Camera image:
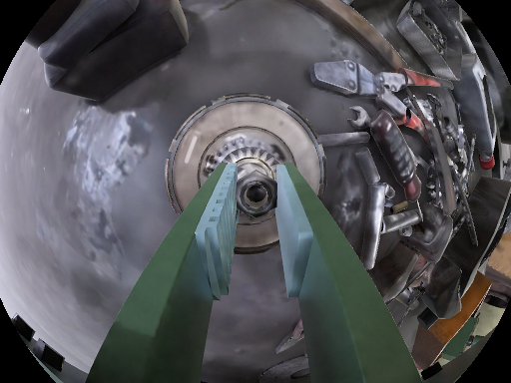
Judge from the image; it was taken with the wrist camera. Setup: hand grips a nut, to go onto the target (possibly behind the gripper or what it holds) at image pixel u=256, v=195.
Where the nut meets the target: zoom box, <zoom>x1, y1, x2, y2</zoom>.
<zoom>200, 140, 300, 240</zoom>
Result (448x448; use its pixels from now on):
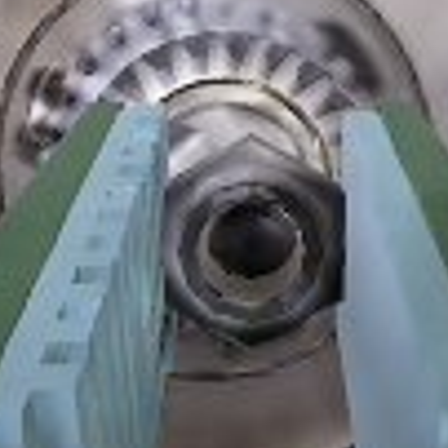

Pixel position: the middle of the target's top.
[253, 249]

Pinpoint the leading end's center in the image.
[251, 232]

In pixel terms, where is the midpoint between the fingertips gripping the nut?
[251, 222]

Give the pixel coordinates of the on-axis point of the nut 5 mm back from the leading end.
[250, 243]

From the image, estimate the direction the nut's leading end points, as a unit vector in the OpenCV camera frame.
[0.01, -0.21, 0.98]

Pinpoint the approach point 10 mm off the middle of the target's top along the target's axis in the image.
[266, 275]

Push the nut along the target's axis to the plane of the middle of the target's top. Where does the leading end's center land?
[249, 229]

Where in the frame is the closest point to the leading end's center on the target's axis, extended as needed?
[255, 252]

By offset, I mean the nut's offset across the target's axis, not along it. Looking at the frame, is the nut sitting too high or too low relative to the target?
Too high

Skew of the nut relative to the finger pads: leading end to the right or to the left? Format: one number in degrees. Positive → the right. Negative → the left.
0

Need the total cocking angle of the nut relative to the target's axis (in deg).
7°
